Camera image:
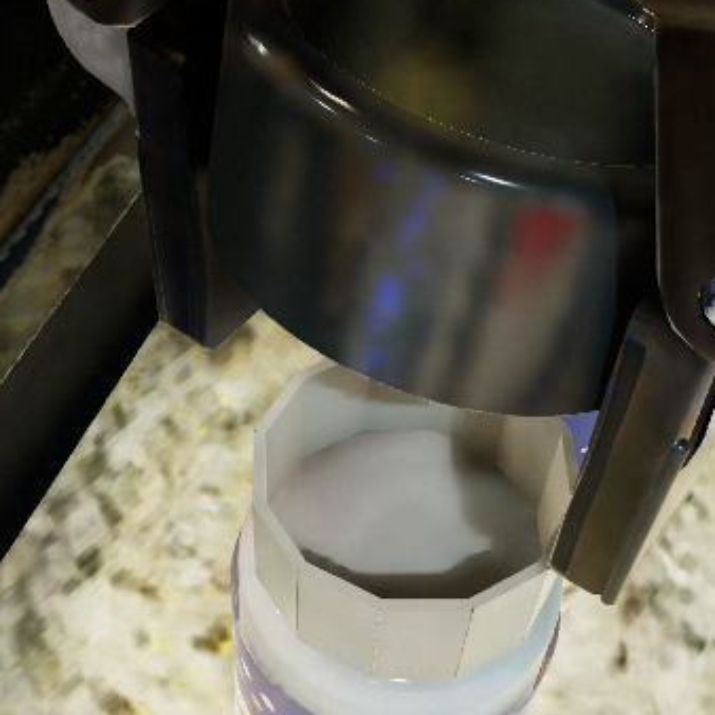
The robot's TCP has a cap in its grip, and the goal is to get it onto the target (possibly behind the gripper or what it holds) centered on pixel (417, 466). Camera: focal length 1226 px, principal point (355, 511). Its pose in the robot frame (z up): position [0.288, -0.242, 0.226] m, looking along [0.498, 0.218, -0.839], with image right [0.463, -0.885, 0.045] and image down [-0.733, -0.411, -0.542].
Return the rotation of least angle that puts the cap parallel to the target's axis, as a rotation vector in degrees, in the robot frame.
[-2, -16, 0]
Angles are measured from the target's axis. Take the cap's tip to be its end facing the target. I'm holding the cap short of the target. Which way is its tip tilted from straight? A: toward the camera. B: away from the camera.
A
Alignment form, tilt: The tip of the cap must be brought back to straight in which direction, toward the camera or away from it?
The tip must be brought back 14° away from the camera.
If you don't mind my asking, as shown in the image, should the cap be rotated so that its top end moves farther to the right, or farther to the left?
Its top end should move 7° farther to the left.
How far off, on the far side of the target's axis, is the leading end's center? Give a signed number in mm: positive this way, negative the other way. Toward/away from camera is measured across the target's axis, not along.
-2.8
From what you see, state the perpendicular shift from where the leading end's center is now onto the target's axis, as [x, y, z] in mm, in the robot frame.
[2.6, 0.9, 0.0]
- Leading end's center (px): (448, 260)
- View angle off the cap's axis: 60 degrees
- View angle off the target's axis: 35 degrees
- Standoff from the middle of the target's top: 36.4 mm
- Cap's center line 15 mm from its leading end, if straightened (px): (468, 127)
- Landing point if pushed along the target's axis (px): (414, 485)
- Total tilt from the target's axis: 16 degrees
